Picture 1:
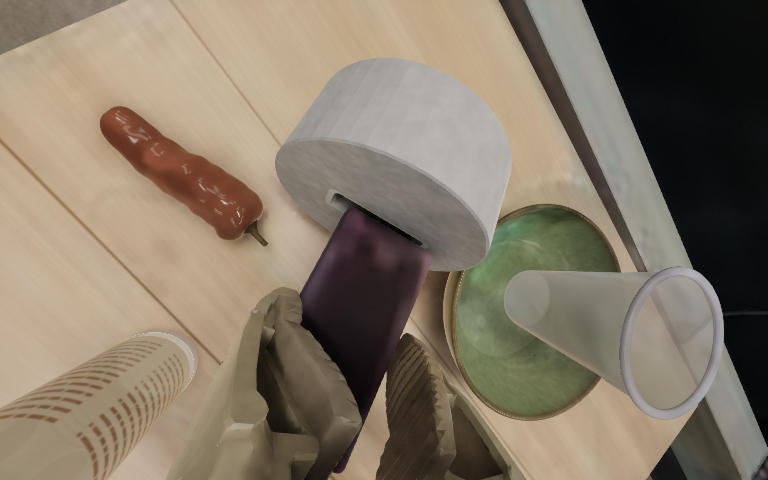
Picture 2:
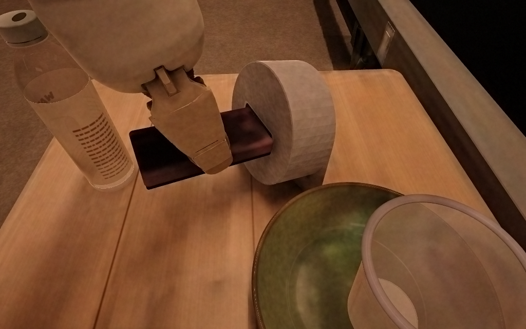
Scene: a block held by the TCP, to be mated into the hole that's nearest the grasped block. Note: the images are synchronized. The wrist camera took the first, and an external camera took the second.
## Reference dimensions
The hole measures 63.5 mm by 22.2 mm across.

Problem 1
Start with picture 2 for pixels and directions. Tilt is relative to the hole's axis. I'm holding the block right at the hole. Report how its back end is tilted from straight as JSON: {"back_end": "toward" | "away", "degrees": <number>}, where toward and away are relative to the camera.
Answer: {"back_end": "away", "degrees": 4}

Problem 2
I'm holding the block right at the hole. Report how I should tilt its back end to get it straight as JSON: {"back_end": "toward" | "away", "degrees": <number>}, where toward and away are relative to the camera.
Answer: {"back_end": "toward", "degrees": 4}

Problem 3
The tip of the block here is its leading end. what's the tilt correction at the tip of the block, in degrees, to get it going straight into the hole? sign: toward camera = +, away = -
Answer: -4°

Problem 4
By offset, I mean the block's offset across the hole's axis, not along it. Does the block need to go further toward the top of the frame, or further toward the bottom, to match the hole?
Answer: Further toward the top

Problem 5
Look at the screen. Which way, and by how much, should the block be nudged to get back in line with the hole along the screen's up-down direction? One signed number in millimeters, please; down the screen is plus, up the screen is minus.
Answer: -4.9 mm

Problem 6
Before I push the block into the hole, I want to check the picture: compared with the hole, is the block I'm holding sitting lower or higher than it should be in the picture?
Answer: lower

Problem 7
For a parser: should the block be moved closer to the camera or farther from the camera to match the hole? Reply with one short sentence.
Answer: It should be moved farther from the camera.

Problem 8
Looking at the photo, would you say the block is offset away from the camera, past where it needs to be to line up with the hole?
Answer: No

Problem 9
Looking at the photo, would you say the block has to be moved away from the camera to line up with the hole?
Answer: Yes

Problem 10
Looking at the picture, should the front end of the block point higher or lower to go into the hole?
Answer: lower
